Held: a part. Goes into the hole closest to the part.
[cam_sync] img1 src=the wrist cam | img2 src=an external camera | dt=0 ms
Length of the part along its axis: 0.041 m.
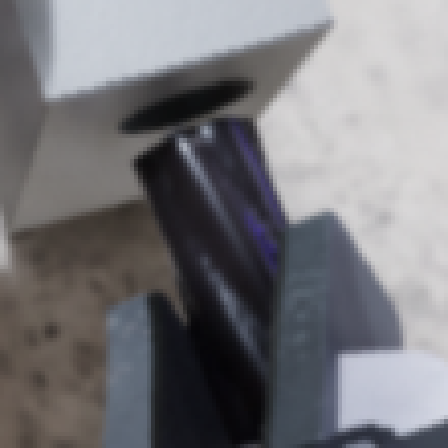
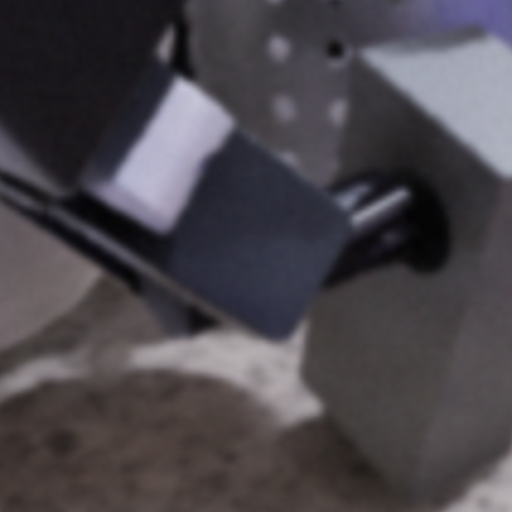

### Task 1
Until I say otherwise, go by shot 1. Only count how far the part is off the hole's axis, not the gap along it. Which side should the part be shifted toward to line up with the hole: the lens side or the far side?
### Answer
the far side
